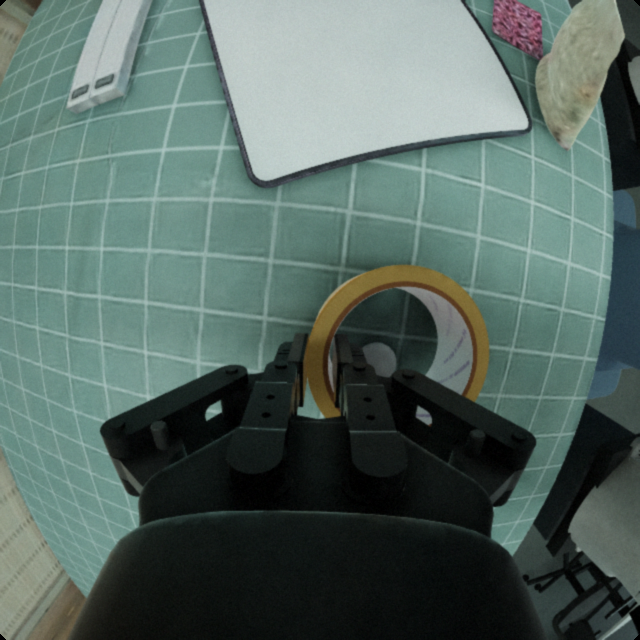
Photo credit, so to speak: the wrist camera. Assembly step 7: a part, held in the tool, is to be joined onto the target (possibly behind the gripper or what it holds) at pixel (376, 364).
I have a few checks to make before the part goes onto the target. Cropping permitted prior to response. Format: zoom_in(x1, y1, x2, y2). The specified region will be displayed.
zoom_in(280, 230, 490, 440)
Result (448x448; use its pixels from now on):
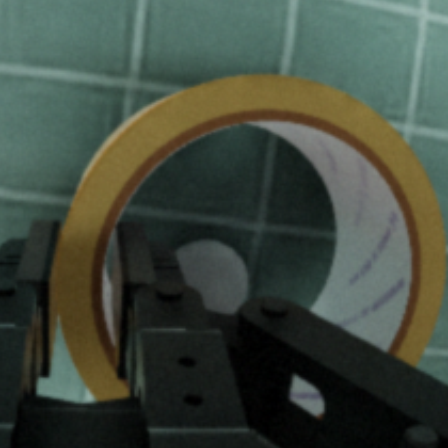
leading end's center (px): (223, 242)
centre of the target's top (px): (205, 286)
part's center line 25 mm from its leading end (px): (239, 259)
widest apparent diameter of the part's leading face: 304 px
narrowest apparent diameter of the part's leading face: 292 px
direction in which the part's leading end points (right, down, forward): [0.03, -0.11, 0.99]
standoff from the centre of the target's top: 3.2 mm
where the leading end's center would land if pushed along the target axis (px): (221, 239)
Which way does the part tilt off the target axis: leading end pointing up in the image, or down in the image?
down
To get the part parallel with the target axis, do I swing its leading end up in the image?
yes
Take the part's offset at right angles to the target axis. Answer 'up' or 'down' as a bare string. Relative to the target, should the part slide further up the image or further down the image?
down
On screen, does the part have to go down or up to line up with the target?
Down
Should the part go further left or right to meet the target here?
left
